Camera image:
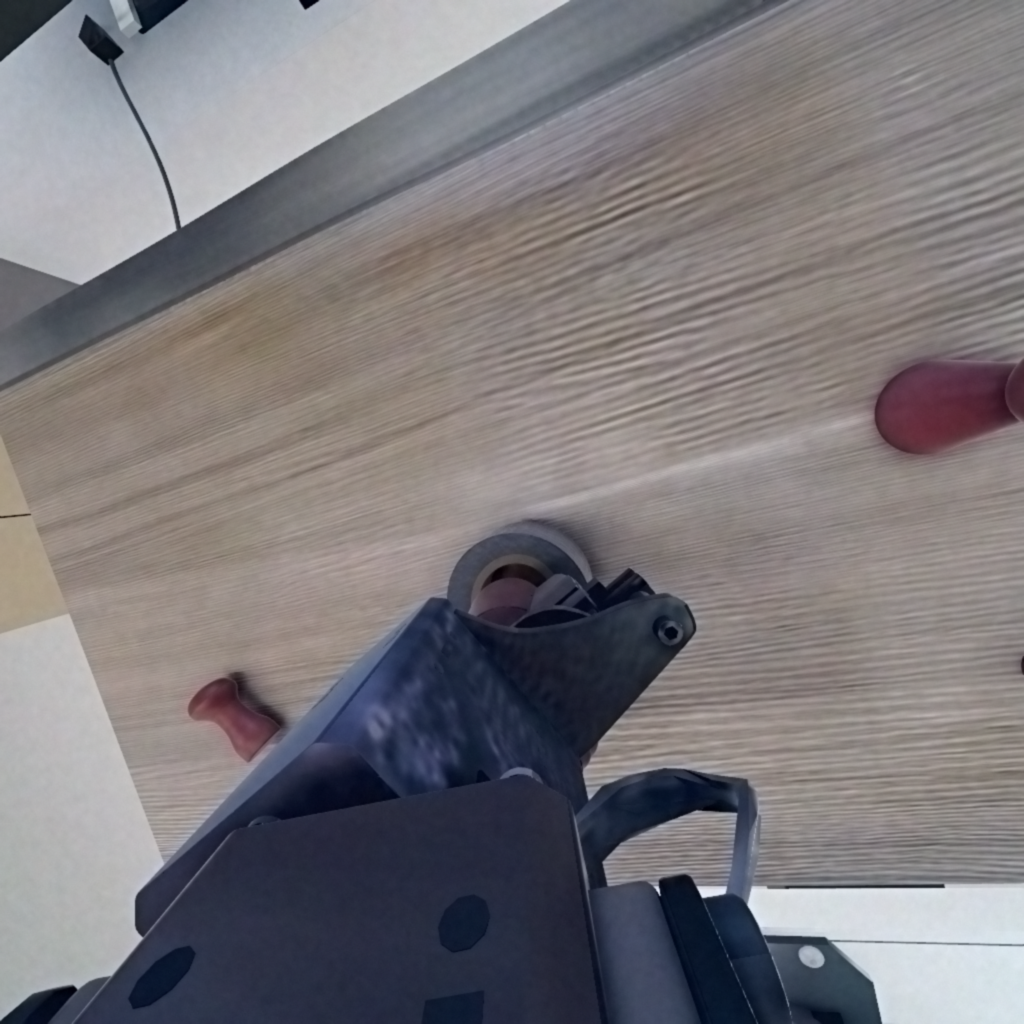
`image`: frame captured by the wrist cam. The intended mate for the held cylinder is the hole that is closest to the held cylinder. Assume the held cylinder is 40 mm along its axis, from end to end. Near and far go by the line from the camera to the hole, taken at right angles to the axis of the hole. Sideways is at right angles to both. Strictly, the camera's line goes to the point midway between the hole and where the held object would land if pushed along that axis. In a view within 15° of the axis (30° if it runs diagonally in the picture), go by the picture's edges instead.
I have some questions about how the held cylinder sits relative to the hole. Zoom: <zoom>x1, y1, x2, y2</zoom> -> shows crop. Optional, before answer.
<zoom>420, 500, 610, 690</zoom>
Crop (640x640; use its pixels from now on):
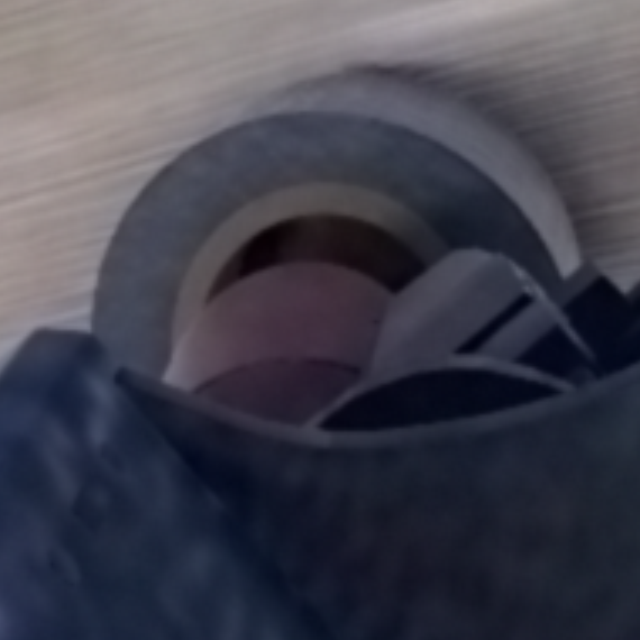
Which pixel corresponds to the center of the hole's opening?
(325, 358)
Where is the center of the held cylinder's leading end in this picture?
(302, 417)
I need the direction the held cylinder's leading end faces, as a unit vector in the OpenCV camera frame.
[0.02, -0.06, 1.00]
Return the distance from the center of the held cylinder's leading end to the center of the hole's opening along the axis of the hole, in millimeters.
15.0
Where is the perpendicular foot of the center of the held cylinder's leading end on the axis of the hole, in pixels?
(301, 401)
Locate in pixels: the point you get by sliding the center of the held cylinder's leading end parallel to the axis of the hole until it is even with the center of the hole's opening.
(325, 372)
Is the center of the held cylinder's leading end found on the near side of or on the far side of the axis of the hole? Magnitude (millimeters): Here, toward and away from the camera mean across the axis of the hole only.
1.9 mm to the far side
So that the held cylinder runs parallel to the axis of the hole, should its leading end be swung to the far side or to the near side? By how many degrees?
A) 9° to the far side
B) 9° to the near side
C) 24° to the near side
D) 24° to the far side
B
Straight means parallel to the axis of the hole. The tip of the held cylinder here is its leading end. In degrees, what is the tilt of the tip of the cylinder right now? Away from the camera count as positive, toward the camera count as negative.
+9°
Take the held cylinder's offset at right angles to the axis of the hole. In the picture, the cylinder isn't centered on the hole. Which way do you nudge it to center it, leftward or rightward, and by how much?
Leftward, 1.0 mm
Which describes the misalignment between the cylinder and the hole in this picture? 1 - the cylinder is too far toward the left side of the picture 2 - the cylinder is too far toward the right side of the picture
2
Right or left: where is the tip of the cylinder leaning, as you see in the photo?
left
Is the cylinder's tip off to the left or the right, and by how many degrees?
The left, 8°
